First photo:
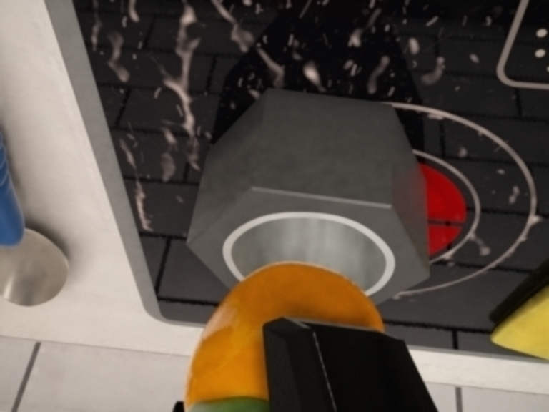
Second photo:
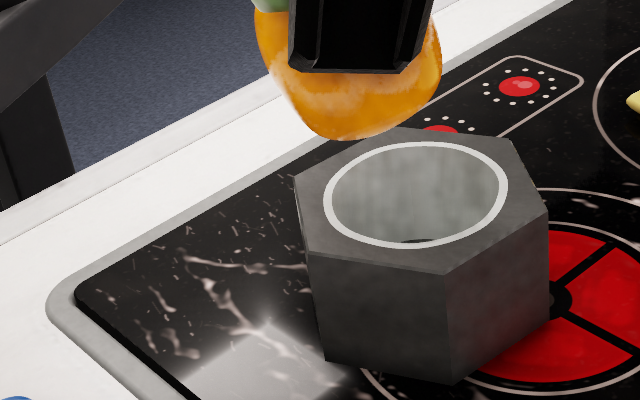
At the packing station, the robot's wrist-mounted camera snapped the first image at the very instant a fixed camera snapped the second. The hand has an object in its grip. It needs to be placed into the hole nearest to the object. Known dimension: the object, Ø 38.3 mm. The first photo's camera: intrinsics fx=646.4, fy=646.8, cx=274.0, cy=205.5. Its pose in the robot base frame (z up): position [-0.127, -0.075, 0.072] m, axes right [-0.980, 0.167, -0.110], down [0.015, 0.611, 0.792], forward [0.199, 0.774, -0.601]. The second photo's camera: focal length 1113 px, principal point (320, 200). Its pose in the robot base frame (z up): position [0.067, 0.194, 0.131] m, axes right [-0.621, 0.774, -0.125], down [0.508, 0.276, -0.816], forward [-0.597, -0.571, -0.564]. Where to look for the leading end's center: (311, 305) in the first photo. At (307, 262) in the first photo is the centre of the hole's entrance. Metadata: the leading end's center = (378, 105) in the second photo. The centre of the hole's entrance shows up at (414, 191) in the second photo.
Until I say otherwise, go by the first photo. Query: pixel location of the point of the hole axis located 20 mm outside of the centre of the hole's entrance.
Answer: (300, 334)
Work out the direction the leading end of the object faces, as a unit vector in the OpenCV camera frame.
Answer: [0.30, -0.63, 0.72]
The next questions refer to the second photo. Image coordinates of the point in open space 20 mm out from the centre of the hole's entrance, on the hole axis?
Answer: (407, 117)
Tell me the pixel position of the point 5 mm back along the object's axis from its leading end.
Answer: (370, 88)
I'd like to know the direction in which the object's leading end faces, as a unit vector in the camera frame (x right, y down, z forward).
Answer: [0.39, 0.77, 0.51]
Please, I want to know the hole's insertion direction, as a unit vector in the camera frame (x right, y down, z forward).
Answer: [0.13, 0.82, 0.56]
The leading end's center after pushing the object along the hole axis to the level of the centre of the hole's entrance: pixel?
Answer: (385, 171)
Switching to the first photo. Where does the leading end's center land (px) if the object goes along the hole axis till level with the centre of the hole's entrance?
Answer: (317, 238)
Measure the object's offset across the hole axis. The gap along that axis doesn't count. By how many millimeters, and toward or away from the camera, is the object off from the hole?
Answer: 11 mm toward the camera.
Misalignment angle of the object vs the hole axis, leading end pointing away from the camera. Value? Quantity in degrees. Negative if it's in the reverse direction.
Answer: 11.4
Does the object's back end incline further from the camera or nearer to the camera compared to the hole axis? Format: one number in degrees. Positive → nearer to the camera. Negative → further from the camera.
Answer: 11.4
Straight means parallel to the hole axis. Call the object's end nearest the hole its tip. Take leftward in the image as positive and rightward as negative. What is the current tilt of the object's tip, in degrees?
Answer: -11.2°
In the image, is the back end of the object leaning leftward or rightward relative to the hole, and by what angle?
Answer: Leftward, 11.2°
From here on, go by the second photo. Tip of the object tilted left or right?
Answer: Right
